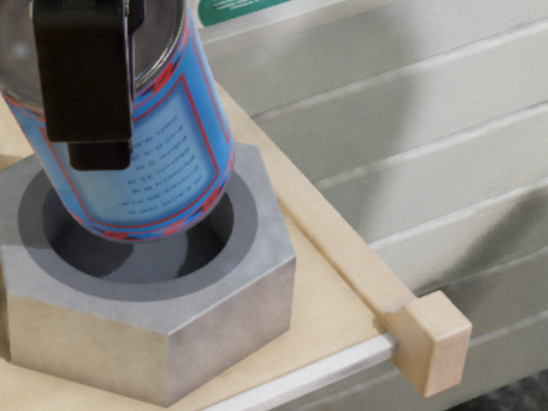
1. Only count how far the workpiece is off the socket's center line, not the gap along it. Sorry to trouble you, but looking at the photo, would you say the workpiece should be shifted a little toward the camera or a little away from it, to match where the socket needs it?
toward

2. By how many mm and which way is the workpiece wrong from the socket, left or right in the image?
2.7 mm right

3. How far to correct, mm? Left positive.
2.7 mm

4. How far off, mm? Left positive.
-2.7 mm

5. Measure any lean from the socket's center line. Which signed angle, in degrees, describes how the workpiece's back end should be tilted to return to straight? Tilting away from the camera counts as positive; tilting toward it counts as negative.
+21°

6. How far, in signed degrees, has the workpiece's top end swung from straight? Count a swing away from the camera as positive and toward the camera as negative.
-21°

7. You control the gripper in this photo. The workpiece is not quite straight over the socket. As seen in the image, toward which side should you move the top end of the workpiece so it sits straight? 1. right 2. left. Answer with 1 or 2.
1
